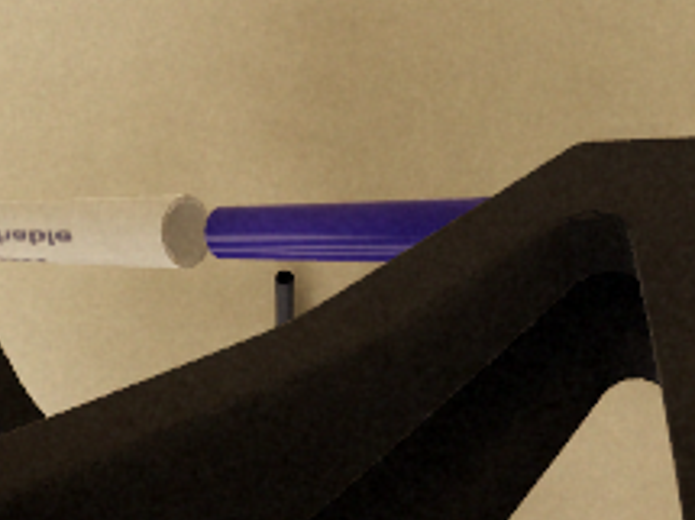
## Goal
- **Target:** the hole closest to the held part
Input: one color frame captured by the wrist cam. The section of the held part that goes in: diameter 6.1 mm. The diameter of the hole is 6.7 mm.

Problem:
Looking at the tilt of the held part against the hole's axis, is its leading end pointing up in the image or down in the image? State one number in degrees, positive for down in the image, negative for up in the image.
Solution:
+1

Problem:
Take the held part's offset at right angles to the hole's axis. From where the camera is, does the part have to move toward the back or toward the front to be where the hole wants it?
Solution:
front

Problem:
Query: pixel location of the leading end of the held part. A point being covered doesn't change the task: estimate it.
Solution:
[222, 232]

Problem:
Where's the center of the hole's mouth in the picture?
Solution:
[187, 231]

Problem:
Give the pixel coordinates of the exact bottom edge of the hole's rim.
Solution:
[187, 262]

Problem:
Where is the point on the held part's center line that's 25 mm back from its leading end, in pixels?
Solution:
[415, 230]

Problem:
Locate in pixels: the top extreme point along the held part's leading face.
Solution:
[222, 205]

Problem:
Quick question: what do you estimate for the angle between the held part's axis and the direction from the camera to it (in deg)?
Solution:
48°

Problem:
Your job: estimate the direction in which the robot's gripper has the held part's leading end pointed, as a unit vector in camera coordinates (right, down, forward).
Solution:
[-0.83, 0.02, 0.55]

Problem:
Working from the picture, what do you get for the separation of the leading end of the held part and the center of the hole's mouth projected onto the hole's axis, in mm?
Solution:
2.2 mm

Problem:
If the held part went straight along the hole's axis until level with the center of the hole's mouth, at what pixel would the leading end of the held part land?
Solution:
[208, 232]

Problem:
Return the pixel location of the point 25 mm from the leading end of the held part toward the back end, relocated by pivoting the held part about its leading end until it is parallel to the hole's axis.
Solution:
[414, 233]
